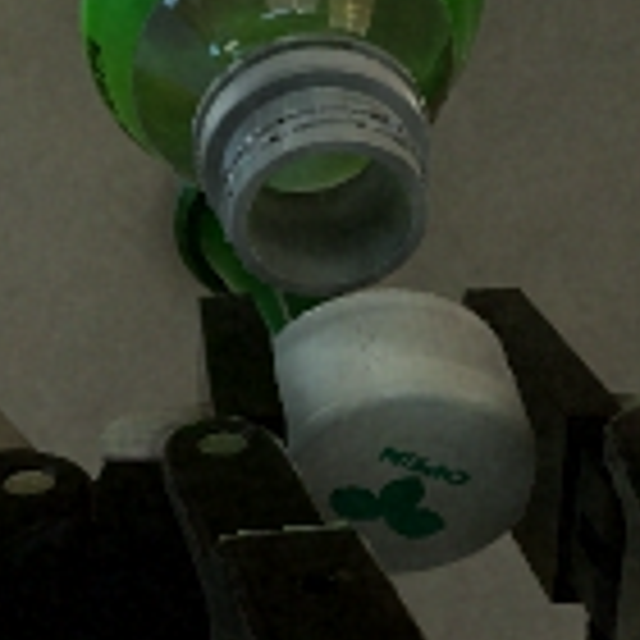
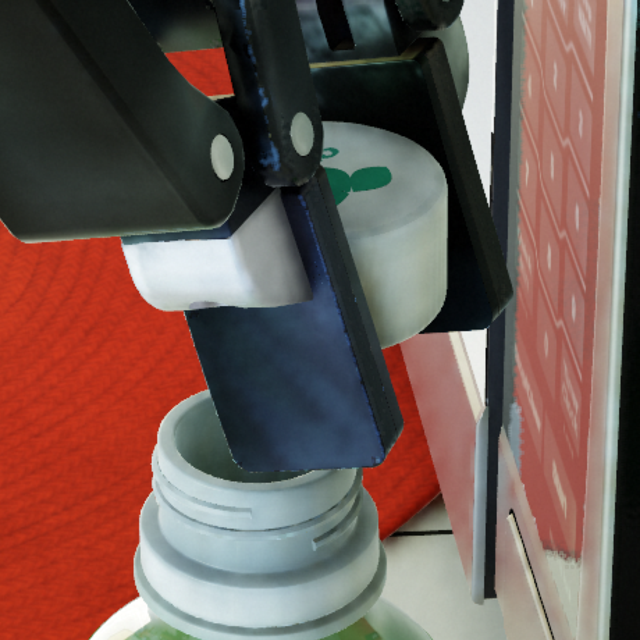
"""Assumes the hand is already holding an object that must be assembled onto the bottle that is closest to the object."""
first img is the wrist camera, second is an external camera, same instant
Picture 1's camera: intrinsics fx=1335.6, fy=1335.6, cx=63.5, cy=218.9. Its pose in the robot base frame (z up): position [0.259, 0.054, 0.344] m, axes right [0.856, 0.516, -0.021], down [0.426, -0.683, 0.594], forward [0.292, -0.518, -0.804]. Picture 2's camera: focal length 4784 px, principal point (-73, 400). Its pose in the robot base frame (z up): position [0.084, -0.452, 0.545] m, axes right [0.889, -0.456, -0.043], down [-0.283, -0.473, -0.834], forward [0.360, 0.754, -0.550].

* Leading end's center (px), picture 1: (376, 382)
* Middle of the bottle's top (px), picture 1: (329, 222)
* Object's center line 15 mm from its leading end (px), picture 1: (399, 476)
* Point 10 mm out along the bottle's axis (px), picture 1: (340, 271)
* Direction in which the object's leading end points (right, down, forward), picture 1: [0.02, -0.59, 0.81]
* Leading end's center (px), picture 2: (325, 296)
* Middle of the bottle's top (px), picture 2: (256, 435)
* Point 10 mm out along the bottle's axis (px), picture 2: (256, 368)
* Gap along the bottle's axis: 21.0 mm
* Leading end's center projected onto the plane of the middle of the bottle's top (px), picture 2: (324, 437)
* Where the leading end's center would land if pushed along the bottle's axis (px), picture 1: (349, 270)
